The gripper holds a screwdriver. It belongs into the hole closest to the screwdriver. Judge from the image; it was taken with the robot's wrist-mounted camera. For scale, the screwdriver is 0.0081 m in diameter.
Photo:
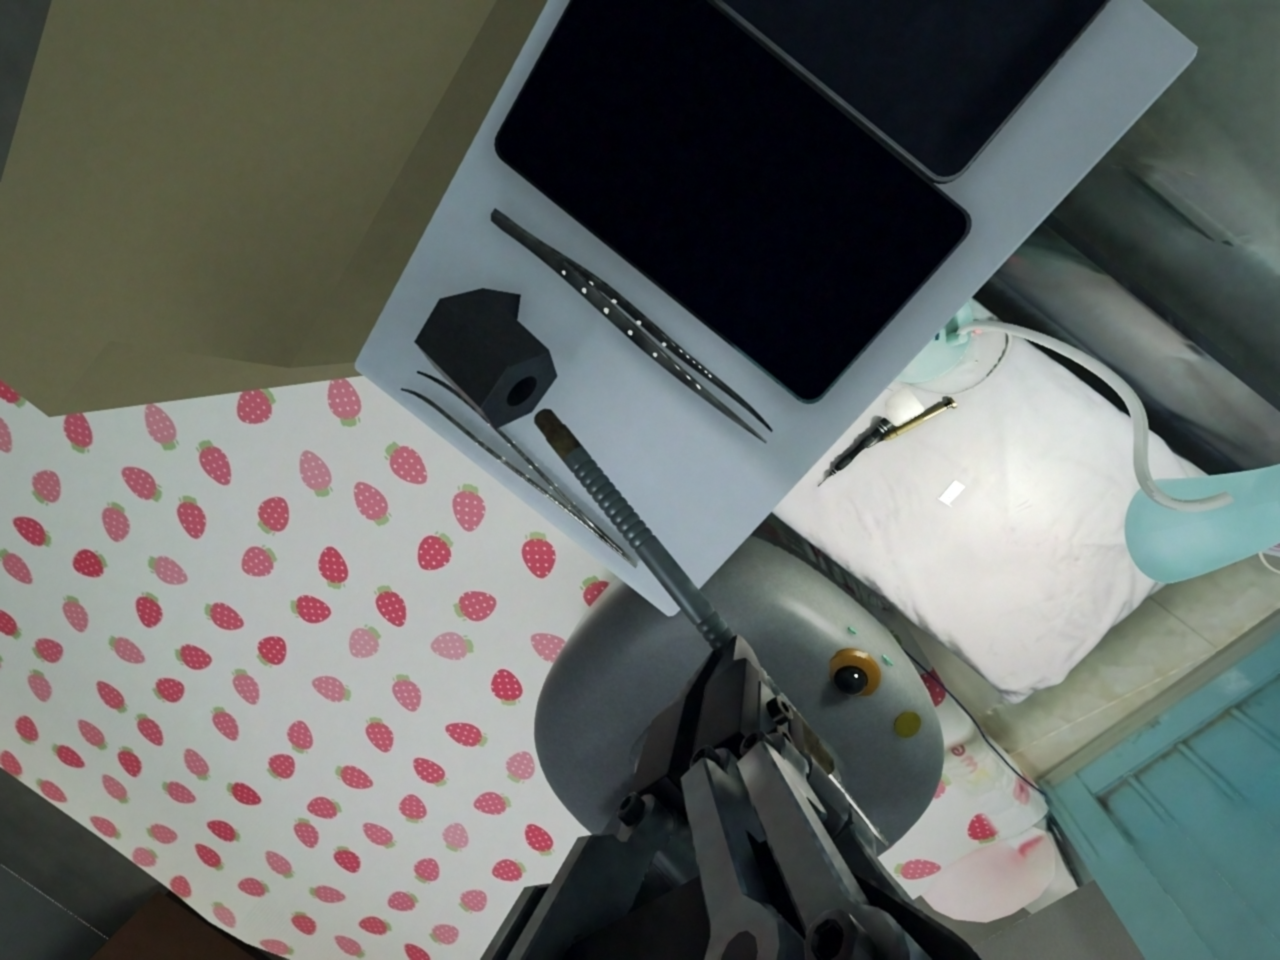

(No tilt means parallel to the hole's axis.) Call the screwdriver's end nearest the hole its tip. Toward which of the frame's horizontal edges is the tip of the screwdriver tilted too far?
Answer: Toward the top edge
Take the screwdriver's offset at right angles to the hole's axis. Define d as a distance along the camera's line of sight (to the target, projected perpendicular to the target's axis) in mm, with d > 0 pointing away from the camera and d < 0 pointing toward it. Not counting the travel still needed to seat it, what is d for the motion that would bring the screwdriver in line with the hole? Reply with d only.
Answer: 6.3
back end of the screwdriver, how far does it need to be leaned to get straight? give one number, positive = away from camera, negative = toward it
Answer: -3°
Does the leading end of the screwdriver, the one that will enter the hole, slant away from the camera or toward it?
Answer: toward
